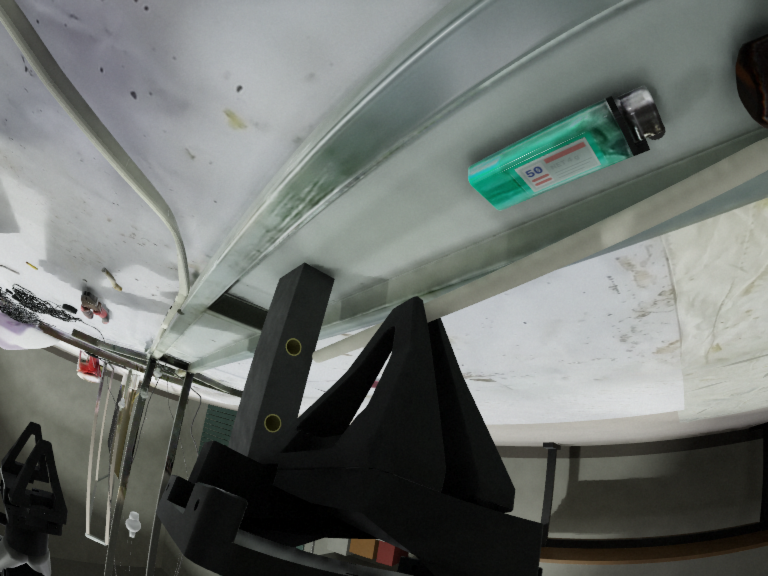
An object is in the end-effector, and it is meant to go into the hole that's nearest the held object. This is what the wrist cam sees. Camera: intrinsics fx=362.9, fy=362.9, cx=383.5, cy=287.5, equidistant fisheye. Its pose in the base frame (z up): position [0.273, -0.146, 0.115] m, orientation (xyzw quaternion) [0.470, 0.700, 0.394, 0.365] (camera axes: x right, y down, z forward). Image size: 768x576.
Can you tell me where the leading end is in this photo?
(317, 356)
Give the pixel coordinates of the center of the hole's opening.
(293, 347)
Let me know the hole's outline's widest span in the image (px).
15
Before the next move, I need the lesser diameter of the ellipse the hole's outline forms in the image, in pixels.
13
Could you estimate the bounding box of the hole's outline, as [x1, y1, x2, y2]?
[286, 339, 300, 354]
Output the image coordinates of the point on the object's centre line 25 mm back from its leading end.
(339, 348)
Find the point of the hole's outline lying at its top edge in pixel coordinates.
(292, 339)
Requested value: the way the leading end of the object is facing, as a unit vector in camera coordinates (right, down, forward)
[-0.60, 0.33, 0.73]
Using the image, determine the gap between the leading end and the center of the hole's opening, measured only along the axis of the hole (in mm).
29.7
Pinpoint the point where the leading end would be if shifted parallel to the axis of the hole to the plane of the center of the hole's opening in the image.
(294, 360)
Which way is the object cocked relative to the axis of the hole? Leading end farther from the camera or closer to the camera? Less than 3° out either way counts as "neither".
neither
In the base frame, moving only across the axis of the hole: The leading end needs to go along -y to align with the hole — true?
Yes
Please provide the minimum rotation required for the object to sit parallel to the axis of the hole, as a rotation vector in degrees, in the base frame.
[2, 4, -4]
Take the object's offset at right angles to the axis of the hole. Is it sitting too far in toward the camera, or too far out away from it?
Too far in toward the camera
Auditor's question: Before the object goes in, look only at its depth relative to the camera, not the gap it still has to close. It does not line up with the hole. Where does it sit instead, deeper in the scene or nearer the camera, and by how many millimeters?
Nearer the camera, 1.6 mm
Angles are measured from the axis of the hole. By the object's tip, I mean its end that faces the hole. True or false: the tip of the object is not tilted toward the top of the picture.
True
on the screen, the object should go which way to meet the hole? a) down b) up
b
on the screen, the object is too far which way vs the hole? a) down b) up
a
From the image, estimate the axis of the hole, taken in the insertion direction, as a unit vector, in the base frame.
[0.92, -0.39, 0.00]
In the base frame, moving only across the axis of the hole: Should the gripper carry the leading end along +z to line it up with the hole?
No
